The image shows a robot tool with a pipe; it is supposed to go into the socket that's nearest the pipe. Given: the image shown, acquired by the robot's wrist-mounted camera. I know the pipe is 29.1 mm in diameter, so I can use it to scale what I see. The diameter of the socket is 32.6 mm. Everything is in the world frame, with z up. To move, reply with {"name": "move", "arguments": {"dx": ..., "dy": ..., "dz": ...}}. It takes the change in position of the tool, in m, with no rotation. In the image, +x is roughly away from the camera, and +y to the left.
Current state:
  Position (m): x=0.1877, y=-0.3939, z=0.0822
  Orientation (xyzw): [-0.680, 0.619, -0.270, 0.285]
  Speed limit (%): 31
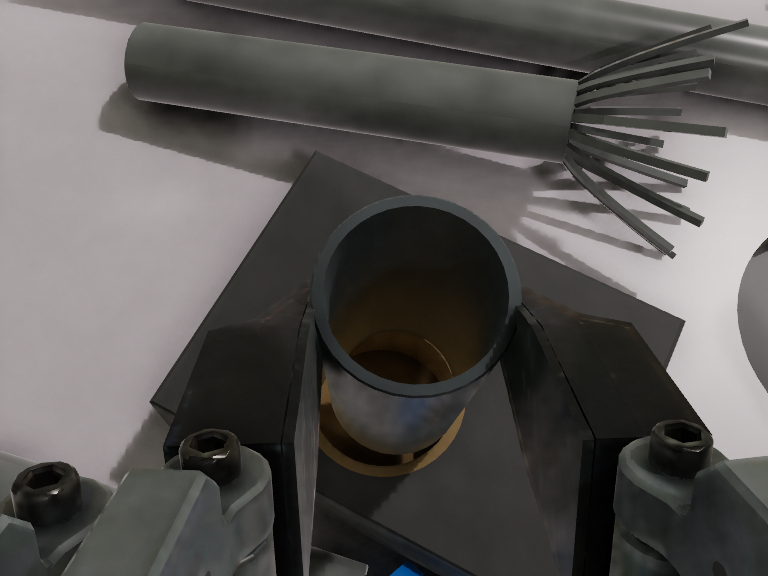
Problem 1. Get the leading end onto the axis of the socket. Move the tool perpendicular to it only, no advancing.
{"name": "move", "arguments": {"dx": 0.0002, "dy": 0.0027, "dz": 0.0000}}
